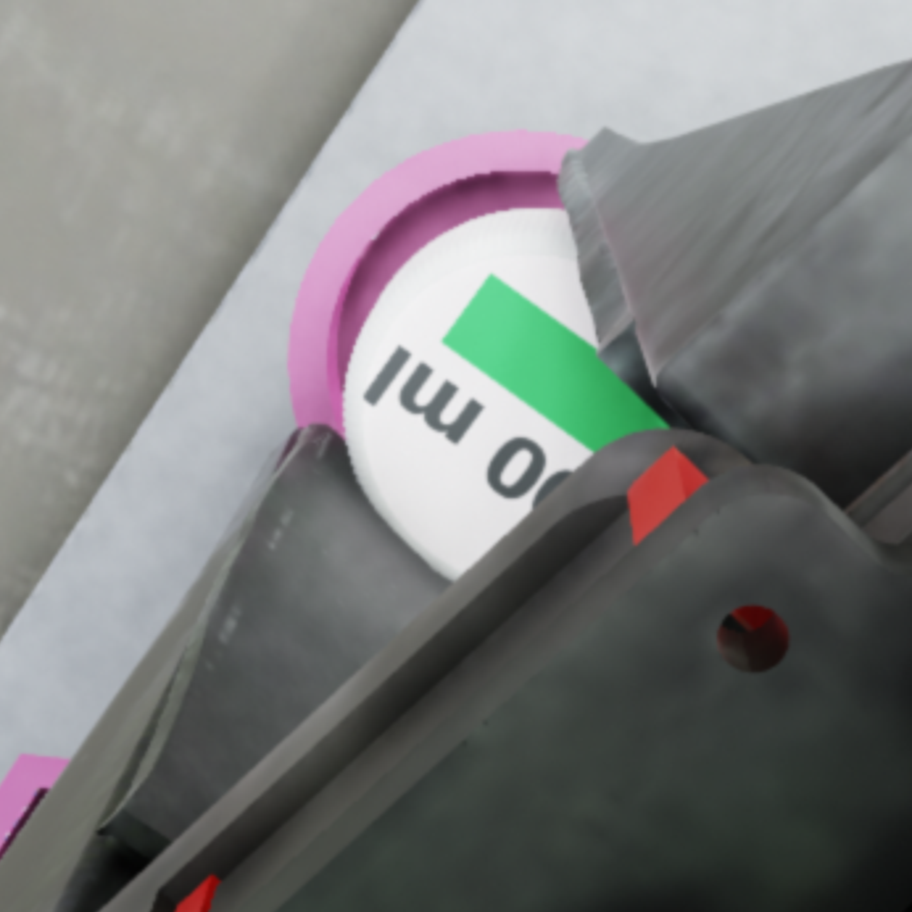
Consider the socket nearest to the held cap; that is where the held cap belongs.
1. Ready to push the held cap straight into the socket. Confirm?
Not yet. Tilt the held cap's back end 3 degrees up in the image, pivoting on its leading end. Move the held cap 2 mm left. Then slide it straight in.
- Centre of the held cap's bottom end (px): [539, 389]
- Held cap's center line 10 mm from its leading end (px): [532, 416]
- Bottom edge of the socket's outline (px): [520, 560]
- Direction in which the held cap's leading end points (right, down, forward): [0.15, -0.10, 0.98]

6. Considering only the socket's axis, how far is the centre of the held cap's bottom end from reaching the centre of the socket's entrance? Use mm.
Can't tell exactly from nearly end-on: roughly 0 to 17 mm. A side view would settle it.
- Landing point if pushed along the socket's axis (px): [542, 369]
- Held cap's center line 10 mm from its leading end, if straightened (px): [536, 409]
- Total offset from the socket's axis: 2 mm
